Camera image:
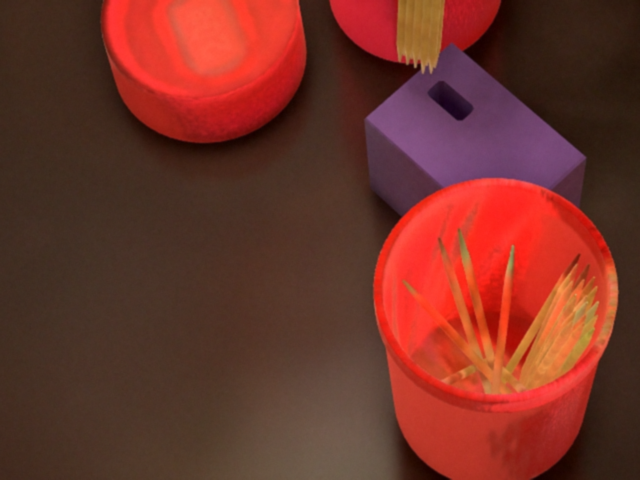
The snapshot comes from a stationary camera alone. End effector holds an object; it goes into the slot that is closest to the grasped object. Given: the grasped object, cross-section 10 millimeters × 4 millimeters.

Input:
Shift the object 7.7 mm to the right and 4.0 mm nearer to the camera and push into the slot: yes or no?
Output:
No. Swing the object's upper end 3 degrees to the left and 3 degrees nearer to the camera, pivoting on its lower end. Turn it 17 degrees clockwise, as seen from its upper end. Then make that move, and slide it straight in.
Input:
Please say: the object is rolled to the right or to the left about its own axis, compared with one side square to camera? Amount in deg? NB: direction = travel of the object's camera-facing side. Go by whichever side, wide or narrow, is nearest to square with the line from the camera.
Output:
Left, 25 degrees
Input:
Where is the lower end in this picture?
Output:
[417, 66]
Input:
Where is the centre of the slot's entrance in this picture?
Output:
[450, 100]
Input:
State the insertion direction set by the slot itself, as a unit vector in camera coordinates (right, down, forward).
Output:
[0.06, 0.41, 0.91]
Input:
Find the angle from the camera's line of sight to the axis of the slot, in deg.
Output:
29 degrees
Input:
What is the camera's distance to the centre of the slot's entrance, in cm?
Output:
44.4 cm
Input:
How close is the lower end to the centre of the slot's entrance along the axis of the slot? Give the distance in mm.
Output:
9.7 mm
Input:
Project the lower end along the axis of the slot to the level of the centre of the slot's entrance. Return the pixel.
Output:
[417, 86]
